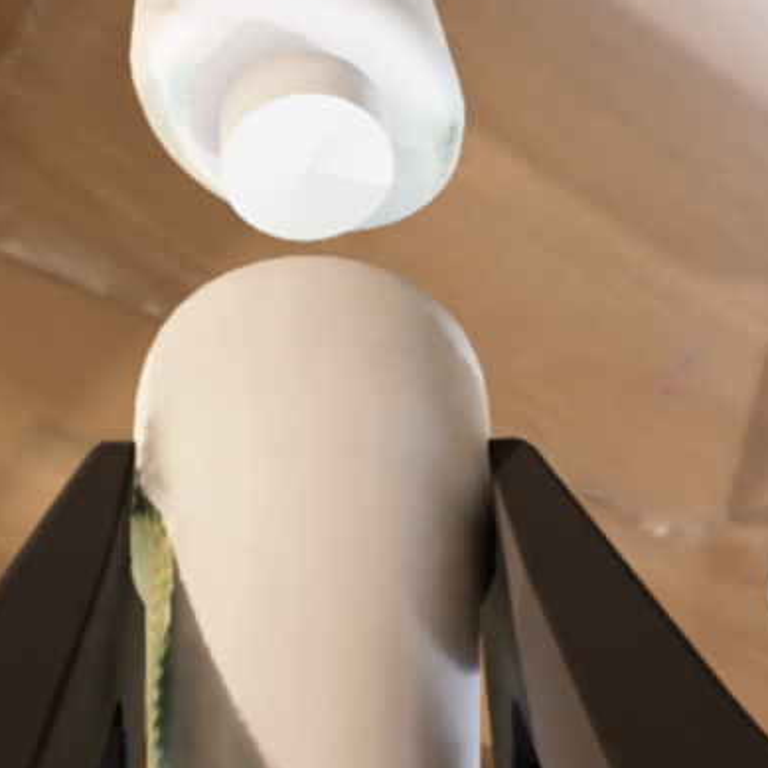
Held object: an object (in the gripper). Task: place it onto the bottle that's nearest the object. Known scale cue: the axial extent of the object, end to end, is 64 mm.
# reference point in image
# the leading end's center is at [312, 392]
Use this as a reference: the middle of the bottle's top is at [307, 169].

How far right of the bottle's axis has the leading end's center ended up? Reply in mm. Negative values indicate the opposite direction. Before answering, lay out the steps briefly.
Leading end at [312, 392], bottle at [307, 169]
Gap along the axis ≈ 32.2 mm
Pushed straight on, it lands at [289, 143]
Its miss has a component of 15.0 px left
Scale that way ≈ 10.95 px/mm
Offset = 15.0 / 10.95 = 1.4 mm
So: -1.4

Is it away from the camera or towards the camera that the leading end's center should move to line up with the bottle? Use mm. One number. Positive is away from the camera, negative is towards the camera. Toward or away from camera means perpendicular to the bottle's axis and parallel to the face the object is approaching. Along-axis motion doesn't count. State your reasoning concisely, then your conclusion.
Leading end at [312, 392], bottle at [307, 169]
Gap along the axis ≈ 32.2 mm
Pushed straight on, it lands at [289, 143]
Its miss has a component of 27.6 px towards the camera
Scale that way ≈ 9.47 px/mm
Offset = 27.6 / 9.47 = 2.9 mm
So: 2.9
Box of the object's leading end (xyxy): [141, 253, 482, 522]
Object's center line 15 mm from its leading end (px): [310, 567]
